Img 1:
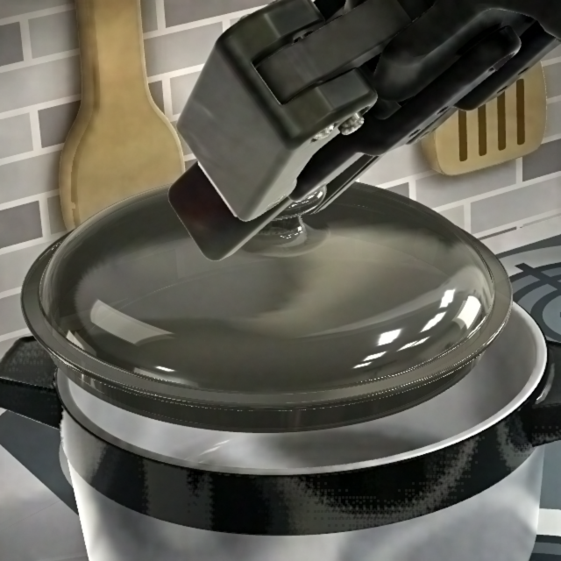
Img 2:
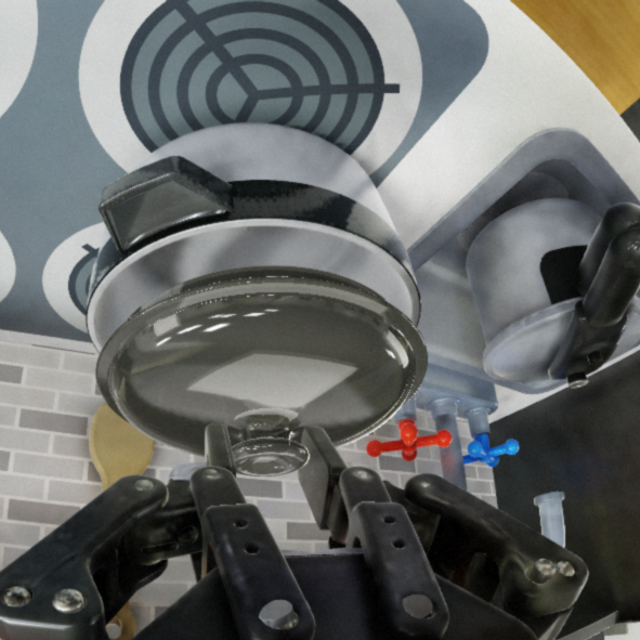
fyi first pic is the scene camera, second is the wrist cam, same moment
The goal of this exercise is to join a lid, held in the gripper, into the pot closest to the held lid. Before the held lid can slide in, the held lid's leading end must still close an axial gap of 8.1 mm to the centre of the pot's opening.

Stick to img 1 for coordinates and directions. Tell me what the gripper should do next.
Swing the lid's rear end 3° to the left and 3° further from the camera, pivoting on its leading end. Move the lid 8 mm to the right and 3 mm nearer to the camera. Then slide it straight in.
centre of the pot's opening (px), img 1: (301, 353)
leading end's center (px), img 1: (266, 321)
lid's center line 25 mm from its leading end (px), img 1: (266, 232)
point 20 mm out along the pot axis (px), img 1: (296, 281)
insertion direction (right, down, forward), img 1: [0.06, 0.91, 0.40]
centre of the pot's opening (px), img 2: (255, 337)
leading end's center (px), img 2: (261, 367)
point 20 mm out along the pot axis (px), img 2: (257, 386)
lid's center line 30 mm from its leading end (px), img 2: (266, 440)
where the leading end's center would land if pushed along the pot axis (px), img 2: (260, 348)
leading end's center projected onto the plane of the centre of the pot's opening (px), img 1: (268, 350)
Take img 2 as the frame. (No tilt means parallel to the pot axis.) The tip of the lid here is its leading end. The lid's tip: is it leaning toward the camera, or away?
away
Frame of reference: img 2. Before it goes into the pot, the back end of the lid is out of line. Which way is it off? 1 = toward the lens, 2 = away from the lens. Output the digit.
1
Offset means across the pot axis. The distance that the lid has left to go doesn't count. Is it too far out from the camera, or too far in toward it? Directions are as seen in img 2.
Too far out from the camera, 8 mm.
